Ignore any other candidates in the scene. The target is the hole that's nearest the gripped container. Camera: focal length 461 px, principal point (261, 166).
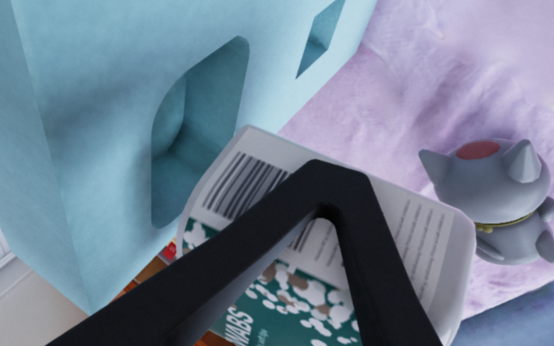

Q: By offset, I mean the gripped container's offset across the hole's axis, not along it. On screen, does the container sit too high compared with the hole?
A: No
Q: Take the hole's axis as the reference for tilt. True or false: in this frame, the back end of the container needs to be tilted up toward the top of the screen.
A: False
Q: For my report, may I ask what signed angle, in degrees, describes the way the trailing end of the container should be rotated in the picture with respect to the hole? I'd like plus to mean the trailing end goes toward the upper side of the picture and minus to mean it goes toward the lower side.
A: -9°
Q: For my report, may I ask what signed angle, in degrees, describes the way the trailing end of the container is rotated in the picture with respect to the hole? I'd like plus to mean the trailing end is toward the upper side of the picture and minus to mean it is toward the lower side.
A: +9°
